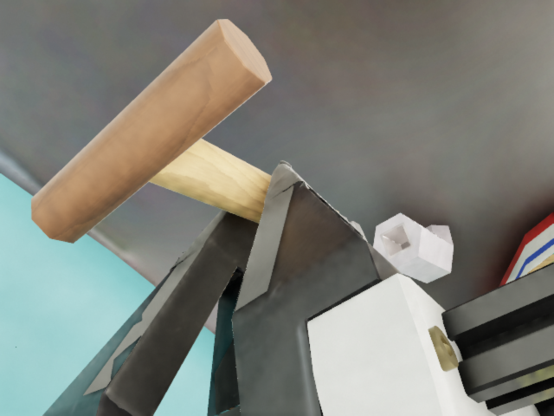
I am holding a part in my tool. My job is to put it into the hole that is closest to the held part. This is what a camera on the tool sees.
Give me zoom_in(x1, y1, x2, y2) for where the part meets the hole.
zoom_in(320, 200, 430, 310)
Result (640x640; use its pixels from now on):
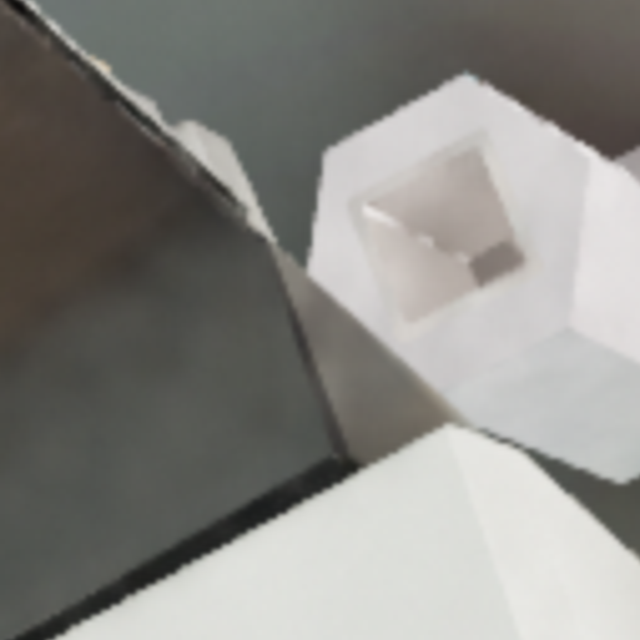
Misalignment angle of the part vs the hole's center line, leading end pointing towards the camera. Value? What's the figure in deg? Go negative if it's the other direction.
-5
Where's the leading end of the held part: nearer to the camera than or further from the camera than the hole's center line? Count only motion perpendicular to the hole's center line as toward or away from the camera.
Nearer
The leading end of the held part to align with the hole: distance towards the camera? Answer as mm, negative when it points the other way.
-4
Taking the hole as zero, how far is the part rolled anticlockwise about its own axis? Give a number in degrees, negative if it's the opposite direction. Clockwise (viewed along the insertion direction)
3
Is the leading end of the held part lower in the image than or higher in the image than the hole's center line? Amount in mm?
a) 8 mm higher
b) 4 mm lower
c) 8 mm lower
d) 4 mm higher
c
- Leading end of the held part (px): (218, 245)
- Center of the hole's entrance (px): (442, 235)
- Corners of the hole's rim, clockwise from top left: (360, 206), (478, 144), (528, 264), (406, 326)
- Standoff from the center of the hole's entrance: 35 mm
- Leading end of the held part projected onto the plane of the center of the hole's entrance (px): (444, 345)
